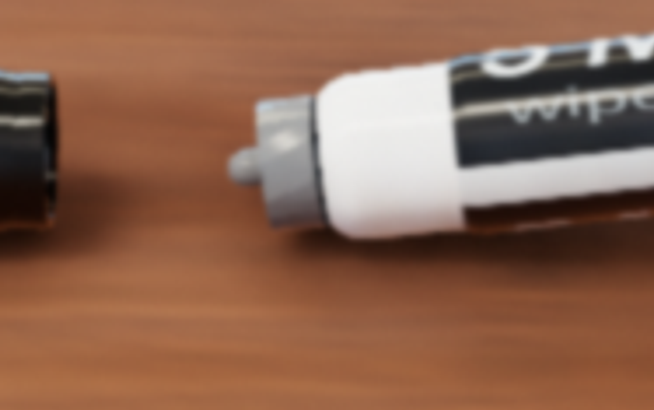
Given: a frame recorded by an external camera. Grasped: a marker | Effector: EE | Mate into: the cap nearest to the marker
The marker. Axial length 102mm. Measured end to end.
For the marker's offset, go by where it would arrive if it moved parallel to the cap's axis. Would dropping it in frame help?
No
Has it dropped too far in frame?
Yes
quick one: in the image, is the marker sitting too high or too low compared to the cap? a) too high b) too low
b
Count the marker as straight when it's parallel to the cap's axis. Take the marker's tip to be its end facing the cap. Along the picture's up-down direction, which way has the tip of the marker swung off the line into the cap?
Downward
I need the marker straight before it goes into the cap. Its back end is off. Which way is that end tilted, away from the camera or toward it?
Toward the camera.
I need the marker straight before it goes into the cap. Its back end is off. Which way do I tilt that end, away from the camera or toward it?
Away from the camera.
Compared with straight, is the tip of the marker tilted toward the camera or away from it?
The tip is tilted 6° away from the camera.
